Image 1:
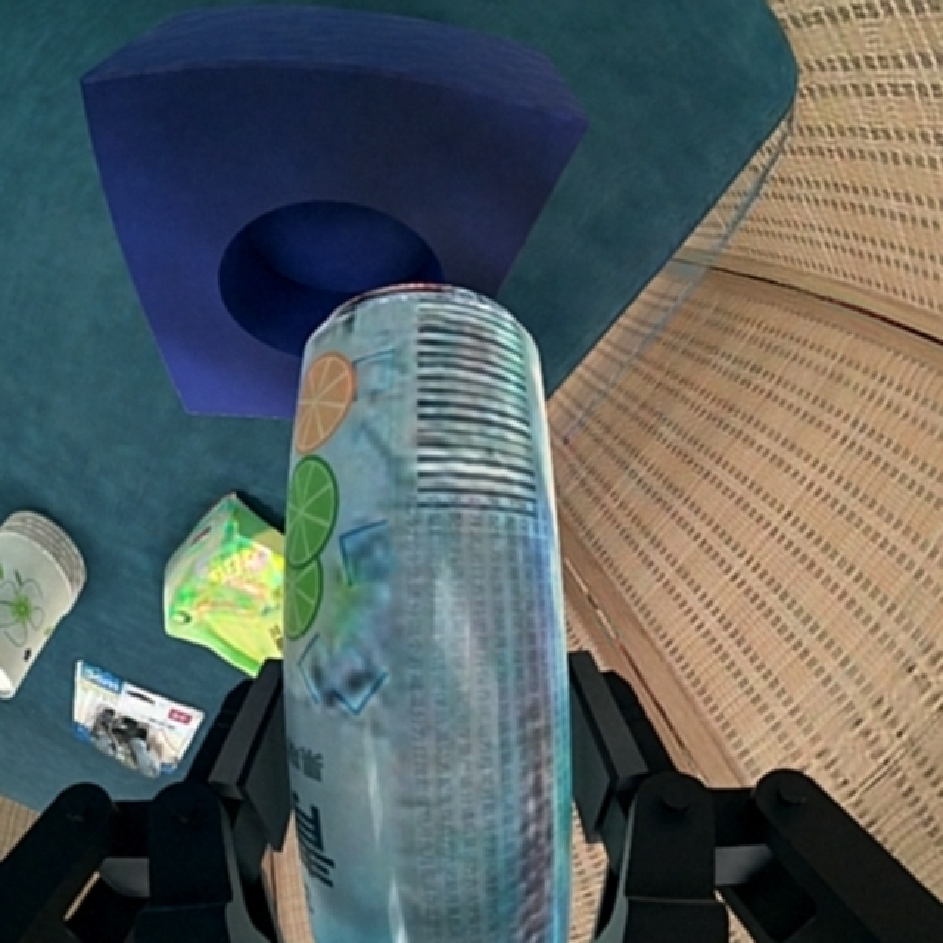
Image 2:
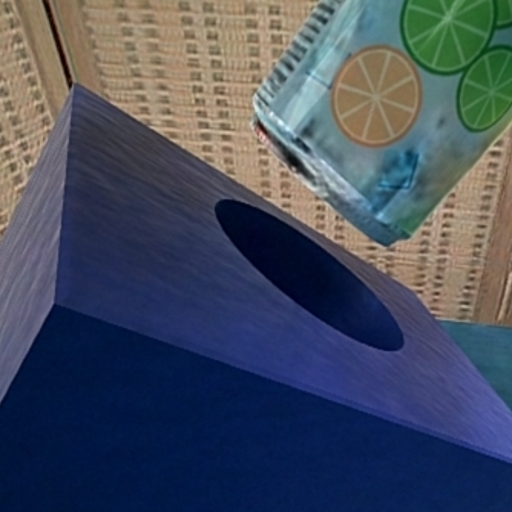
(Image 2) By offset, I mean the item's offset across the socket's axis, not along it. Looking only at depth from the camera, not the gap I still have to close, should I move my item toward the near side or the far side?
Toward the near side.

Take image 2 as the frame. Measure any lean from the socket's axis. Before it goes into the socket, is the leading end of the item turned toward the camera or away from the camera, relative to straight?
toward

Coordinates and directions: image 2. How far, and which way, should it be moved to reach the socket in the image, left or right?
11.9 mm right

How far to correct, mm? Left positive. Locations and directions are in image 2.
-11.9 mm

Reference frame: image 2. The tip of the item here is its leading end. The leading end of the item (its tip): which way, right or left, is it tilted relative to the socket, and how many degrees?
Left, 3°

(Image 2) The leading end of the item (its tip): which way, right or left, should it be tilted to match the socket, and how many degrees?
Right, 3°

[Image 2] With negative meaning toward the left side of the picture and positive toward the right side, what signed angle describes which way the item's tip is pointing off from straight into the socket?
-3°
